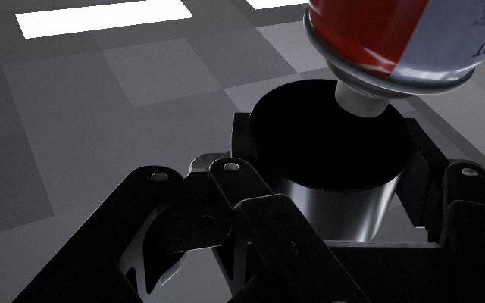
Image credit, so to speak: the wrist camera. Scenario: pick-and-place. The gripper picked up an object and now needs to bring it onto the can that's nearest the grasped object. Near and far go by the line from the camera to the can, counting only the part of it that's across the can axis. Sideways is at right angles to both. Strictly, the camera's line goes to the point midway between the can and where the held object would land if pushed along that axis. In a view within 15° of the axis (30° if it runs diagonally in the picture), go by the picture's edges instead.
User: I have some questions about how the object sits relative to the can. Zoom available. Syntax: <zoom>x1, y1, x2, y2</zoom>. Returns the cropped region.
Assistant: <zoom>210, 30, 480, 300</zoom>
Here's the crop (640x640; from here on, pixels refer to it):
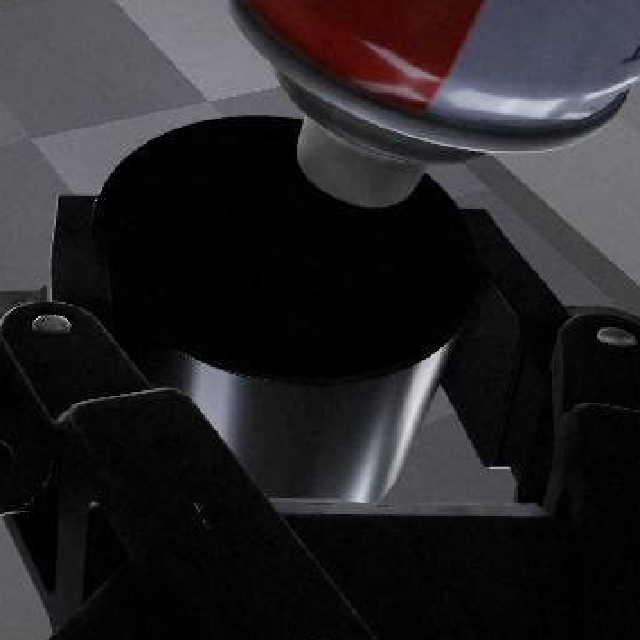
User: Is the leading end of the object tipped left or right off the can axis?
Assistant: left
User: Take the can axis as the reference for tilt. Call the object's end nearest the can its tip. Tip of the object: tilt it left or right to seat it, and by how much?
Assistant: Right by 7°
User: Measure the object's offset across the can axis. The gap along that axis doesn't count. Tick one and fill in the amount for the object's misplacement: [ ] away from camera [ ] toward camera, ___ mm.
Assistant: Toward camera, 9.3 mm
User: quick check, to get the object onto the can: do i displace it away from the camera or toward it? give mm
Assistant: away from the camera, 9.3 mm
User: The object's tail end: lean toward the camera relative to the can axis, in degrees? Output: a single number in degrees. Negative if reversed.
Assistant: -4
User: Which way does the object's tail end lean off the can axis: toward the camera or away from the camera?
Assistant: away
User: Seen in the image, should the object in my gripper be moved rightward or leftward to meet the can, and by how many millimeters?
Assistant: Rightward, 5.3 mm
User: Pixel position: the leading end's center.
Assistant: (283, 232)
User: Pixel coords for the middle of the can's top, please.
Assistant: (353, 170)
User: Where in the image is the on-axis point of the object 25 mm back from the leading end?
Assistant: (257, 352)
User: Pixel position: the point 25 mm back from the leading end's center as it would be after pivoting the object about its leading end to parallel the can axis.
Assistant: (234, 352)
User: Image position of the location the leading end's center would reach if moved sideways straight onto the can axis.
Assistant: (335, 209)
